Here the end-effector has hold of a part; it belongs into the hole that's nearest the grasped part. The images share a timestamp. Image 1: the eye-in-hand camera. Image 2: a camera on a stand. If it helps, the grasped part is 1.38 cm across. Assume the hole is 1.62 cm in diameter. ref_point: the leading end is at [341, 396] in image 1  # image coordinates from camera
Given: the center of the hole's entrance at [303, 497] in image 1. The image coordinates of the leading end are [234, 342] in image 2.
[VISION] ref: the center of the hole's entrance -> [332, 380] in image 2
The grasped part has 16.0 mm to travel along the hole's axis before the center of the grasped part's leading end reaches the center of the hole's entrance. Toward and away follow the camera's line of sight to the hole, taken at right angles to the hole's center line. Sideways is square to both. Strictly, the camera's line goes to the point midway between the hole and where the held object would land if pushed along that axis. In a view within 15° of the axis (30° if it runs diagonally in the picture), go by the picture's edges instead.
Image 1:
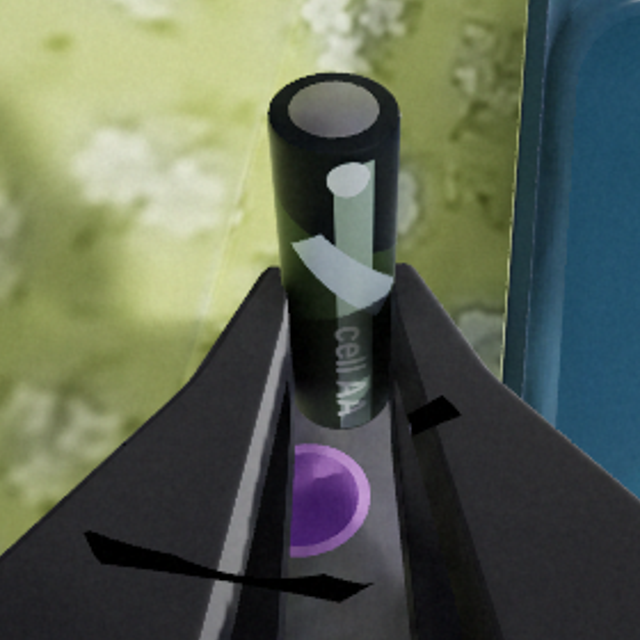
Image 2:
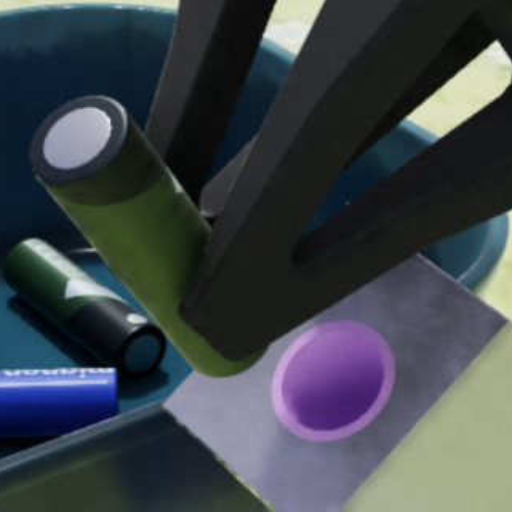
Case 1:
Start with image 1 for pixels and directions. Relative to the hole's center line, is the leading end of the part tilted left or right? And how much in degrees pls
1° left
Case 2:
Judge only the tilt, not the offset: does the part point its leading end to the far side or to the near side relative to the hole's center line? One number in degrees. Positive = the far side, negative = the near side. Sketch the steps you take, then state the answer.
Leading end at [341, 396]
50 mm back along its center line: [334, 111]
If it were straight, that would be at [318, 93]
The difference has a component of 18.5 px to the near side
At about 5.43 px/mm, that's 18.5 / 5.43 = 3.4 mm
Its rear end leans asin(3.4 / 50) = 4° that way, so its leading end points to the far side
Answer: 4
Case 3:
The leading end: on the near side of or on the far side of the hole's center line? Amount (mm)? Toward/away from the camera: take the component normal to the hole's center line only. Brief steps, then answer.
Image 1: leading end at [341, 396], hole at [303, 497]
Image 2: leading end at [234, 342], hole at [332, 380]
Let g be the gap along the axis, d the offset away from image 1's camera, and s the offset to the right in image 1
s ≈ 6.9 mm
In image 1 it looks 13.1 mm out along the axis: 0.56 g + 0.83 d - 0.03 s = 13.1
In image 2 it looks 13.1 mm out along the axis: 0.56 g - 0.24 d + 0.79 s = 13.1
Solving: g = 15.9 mm, d = 5.3 mm
Answer: 5.3 mm to the far side
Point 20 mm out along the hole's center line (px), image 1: [292, 413]
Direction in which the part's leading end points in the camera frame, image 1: [-0.04, 0.66, 0.75]
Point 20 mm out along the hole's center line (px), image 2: [279, 319]
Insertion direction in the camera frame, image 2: [0.41, 0.50, 0.76]
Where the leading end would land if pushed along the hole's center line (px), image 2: [278, 389]
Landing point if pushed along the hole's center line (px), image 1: [346, 463]
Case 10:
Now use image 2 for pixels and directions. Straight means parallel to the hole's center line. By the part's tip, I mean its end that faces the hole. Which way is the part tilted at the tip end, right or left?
Left
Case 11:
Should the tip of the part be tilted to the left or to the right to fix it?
The tip should be tilted to the right.
